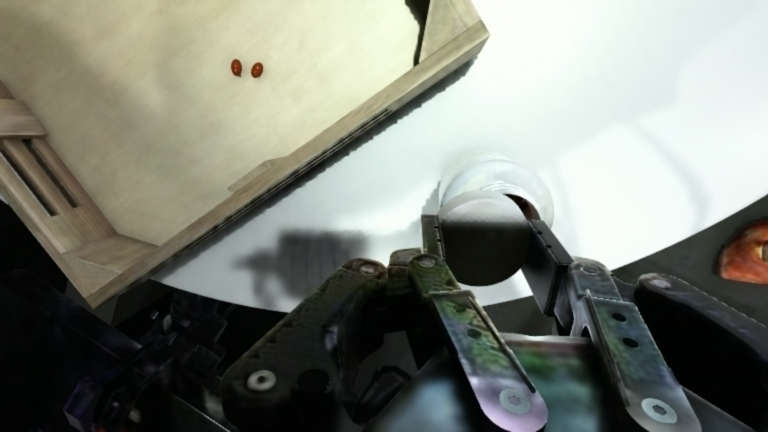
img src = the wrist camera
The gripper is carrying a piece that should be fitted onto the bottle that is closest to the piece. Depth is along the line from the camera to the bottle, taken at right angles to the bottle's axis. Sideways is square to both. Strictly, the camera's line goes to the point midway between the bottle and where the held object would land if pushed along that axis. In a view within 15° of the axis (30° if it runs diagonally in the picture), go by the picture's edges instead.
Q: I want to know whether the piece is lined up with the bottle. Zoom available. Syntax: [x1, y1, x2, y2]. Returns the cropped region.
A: [340, 120, 570, 350]
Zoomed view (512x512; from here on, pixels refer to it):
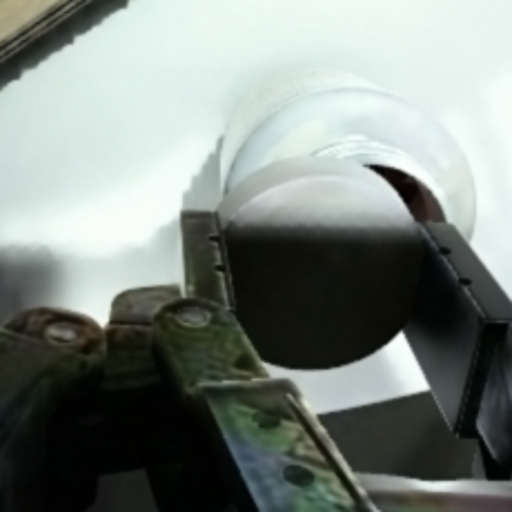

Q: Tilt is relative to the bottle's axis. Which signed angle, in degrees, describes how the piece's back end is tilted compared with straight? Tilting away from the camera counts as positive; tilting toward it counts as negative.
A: +11°

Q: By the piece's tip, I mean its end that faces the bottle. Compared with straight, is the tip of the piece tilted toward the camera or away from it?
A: The tip is tilted 11° toward the camera.
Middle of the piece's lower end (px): (306,253)
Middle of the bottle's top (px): (366,242)
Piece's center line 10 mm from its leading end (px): (316,277)
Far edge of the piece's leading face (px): (349,332)
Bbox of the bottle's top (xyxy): [277, 156, 457, 324]
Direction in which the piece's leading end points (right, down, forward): [0.04, -0.40, 0.92]
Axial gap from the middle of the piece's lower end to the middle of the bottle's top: 7.1 mm
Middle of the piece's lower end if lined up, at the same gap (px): (372,251)
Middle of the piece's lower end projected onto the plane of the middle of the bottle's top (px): (302,243)
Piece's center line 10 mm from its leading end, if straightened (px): (312,268)
